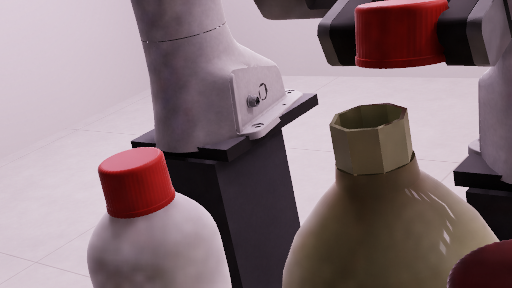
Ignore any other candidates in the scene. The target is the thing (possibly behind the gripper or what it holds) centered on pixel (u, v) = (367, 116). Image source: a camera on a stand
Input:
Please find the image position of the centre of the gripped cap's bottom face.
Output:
(403, 61)
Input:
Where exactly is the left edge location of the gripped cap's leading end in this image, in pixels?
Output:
(355, 65)
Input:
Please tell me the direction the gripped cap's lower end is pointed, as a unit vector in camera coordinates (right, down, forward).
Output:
[0.10, 0.97, 0.23]
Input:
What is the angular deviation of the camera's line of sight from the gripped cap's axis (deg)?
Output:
82°
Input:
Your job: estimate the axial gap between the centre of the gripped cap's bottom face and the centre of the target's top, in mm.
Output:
13.4 mm
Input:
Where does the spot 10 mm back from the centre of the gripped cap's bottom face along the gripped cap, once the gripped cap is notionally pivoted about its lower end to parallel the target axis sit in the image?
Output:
(399, 31)
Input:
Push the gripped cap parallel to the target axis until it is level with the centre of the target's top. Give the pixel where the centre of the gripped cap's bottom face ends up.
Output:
(408, 100)
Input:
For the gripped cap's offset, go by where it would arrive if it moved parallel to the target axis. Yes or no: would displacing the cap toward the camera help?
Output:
Yes
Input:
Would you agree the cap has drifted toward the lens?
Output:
No
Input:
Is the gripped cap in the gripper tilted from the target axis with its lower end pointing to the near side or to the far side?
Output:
near side
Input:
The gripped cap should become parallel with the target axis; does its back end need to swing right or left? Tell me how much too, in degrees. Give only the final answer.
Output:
left, 4°
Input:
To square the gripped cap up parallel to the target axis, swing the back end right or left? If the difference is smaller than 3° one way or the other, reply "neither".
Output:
left
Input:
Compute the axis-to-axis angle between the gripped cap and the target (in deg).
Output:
9°
